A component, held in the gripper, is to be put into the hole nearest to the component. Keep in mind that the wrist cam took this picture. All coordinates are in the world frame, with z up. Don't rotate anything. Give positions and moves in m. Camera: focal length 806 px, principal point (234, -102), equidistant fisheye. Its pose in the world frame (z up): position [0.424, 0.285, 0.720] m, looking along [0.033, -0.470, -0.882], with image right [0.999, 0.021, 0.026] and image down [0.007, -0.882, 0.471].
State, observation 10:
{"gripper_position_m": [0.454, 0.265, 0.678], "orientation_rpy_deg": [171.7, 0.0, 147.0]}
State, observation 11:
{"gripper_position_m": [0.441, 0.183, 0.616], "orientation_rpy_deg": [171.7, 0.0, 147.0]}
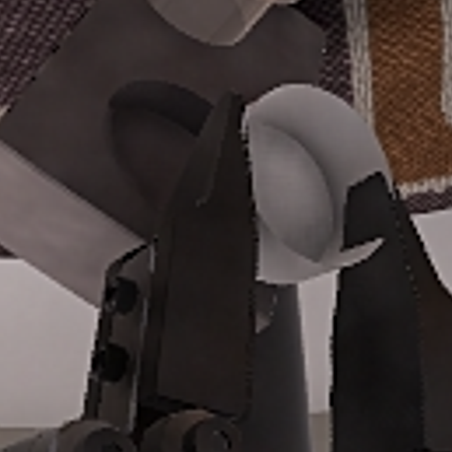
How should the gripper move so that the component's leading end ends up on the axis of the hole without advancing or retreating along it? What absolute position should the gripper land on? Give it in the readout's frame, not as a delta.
[0.430, 0.190, 0.605]

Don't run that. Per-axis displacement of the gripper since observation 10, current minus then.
[-0.013, -0.082, -0.062]

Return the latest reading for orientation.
[171.7, 0.0, 147.0]
